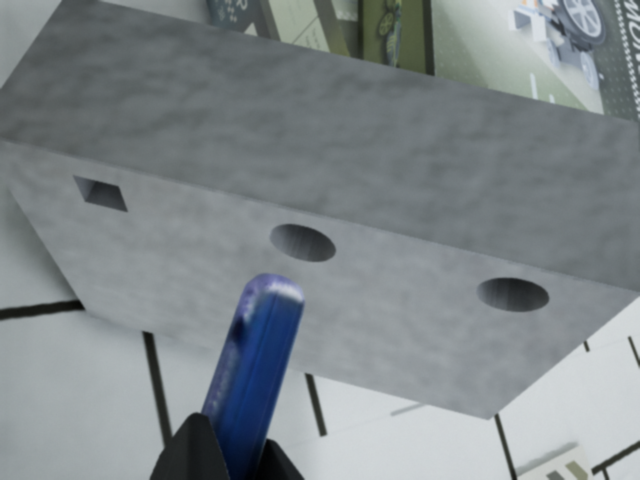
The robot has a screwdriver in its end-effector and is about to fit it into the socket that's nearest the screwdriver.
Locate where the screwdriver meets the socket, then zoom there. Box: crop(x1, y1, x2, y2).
crop(110, 170, 420, 480)
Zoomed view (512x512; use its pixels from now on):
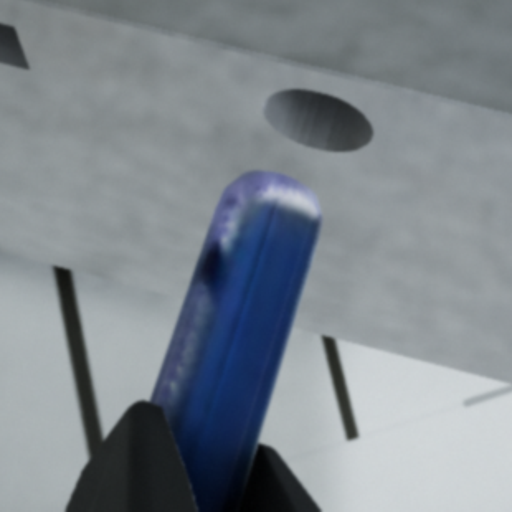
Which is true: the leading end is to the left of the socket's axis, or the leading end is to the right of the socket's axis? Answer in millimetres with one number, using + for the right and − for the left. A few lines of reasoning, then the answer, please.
Leading end at [281, 180], socket at [317, 121]
Gap along the axis ≈ 10.5 mm
Pushed straight in, it lands at [301, 116]
Its miss has a component of 17.3 px to the left
Scale that way ≈ 7.03 px/mm
Offset = 17.3 / 7.03 = 2.5 mm
Final answer: -2.5
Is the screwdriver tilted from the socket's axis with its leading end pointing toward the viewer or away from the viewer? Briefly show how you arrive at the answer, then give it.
If it were straight, the screwdriver would be seen about 65° from end-on
It's seen about 70° from end-on
Its tail end leans 70 - 65 = 5° away from the viewer, so its leading end points toward the viewer
Final answer: toward
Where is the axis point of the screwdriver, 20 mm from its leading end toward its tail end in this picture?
[236, 319]
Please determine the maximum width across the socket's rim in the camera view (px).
114
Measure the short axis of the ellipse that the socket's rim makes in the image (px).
55
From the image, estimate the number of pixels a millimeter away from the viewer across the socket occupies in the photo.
3.4
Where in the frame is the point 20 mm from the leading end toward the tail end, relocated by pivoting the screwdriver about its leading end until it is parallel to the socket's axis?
[239, 316]
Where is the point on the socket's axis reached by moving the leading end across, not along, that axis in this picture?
[298, 186]
